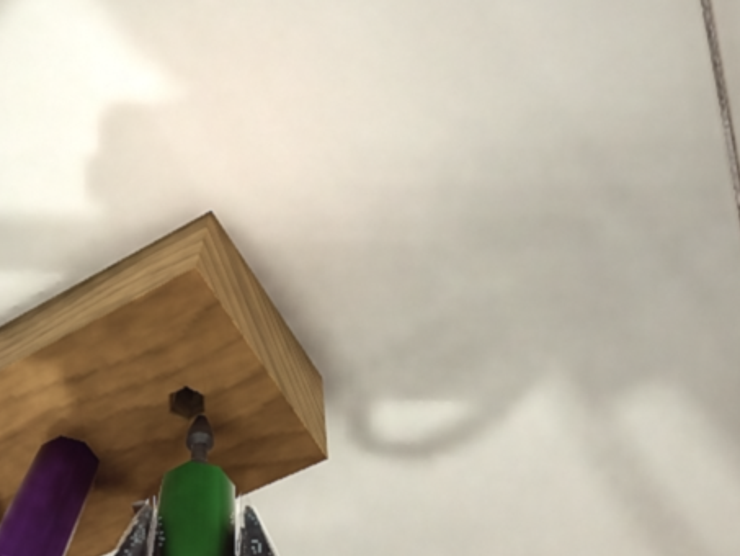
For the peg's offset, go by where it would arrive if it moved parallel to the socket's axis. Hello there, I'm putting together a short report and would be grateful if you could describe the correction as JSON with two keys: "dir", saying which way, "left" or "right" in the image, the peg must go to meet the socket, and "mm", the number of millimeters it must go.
{"dir": "left", "mm": 3}
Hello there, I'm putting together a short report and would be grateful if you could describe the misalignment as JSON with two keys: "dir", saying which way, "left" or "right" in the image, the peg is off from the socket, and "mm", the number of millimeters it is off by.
{"dir": "right", "mm": 3}
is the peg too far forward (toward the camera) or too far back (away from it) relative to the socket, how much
too far back, 1 mm
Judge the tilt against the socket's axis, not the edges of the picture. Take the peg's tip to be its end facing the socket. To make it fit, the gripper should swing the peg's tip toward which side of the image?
Right
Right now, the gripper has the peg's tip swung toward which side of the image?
Left
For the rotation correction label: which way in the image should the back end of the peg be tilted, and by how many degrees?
Left, 5°
